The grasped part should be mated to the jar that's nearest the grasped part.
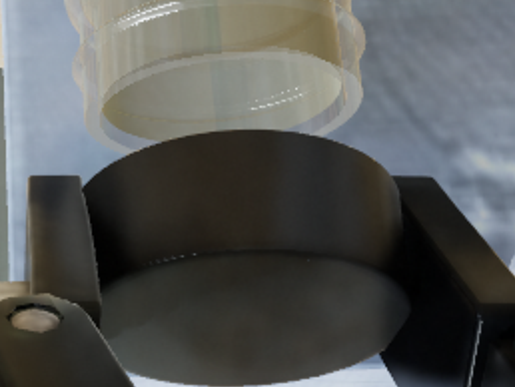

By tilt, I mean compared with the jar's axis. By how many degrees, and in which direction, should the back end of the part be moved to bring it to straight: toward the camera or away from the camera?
10.7°, away from the camera

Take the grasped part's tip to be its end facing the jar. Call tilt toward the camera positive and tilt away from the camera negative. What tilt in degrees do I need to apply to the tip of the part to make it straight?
+10.7°
